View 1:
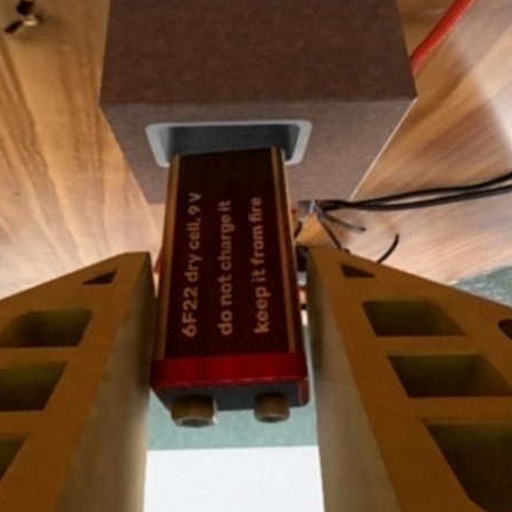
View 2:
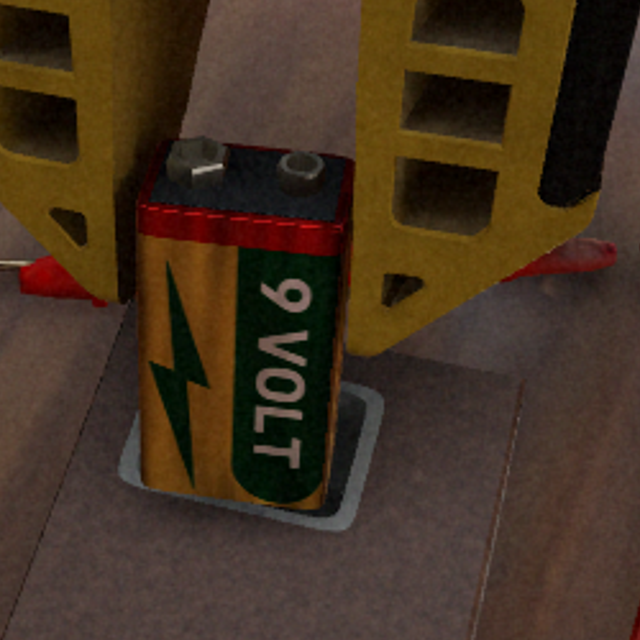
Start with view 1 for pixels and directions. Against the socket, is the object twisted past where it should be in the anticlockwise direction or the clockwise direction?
anticlockwise
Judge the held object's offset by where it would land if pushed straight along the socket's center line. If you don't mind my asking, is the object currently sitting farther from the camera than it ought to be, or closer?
farther
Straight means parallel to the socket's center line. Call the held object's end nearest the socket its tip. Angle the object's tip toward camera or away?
toward
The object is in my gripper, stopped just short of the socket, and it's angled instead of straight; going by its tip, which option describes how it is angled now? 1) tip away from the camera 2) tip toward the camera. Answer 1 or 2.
1
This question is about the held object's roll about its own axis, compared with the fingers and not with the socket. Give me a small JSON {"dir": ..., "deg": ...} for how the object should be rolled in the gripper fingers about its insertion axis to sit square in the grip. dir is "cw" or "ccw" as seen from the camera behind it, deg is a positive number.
{"dir": "cw", "deg": 7}
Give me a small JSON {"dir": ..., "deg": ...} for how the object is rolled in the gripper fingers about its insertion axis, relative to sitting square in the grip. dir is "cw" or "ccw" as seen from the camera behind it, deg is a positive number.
{"dir": "ccw", "deg": 7}
